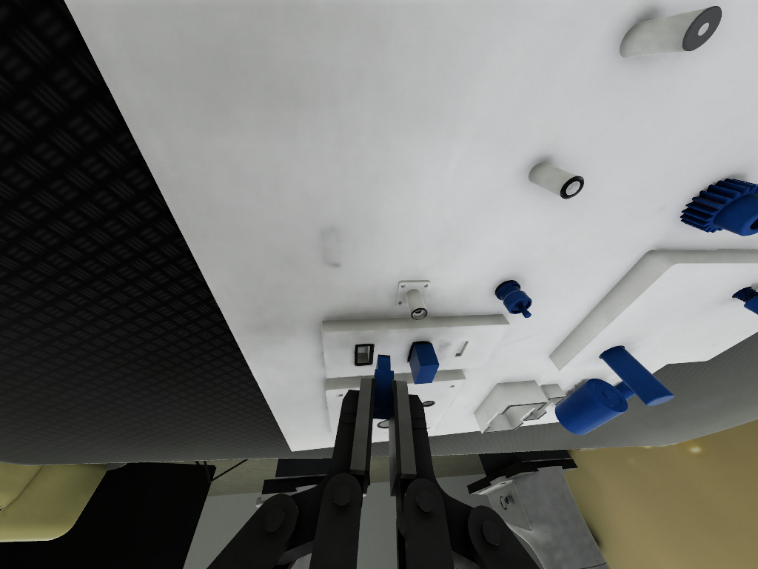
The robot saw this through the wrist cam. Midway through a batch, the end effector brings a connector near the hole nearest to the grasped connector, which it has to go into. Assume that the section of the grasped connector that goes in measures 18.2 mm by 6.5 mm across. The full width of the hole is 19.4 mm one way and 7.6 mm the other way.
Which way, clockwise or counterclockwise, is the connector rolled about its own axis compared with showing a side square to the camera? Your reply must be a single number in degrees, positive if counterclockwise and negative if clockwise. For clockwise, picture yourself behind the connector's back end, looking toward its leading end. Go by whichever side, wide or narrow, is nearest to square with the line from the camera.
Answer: -6
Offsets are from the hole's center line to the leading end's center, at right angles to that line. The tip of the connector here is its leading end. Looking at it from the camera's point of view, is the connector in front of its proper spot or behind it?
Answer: front
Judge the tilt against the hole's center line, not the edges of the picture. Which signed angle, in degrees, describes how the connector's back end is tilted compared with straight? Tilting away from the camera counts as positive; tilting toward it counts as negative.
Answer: -7°
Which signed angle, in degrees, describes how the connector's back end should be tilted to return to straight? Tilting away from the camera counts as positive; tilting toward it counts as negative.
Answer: +7°
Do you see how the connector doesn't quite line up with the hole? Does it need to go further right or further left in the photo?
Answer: It needs to go further left.
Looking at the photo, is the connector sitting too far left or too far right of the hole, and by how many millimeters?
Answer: Too far right, 10 mm
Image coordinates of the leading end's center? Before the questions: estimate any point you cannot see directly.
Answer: [382, 366]
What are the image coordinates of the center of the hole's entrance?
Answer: [363, 355]
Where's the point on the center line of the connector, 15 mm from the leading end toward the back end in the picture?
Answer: [381, 391]
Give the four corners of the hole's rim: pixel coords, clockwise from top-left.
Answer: [357, 346], [370, 346], [368, 363], [357, 364]
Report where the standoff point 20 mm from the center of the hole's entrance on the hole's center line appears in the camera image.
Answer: [365, 386]
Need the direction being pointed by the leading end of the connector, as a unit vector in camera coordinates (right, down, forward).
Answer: [0.02, -0.55, 0.84]
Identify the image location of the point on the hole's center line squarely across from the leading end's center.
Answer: [365, 380]
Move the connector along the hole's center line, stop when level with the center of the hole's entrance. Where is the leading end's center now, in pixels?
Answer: [378, 340]
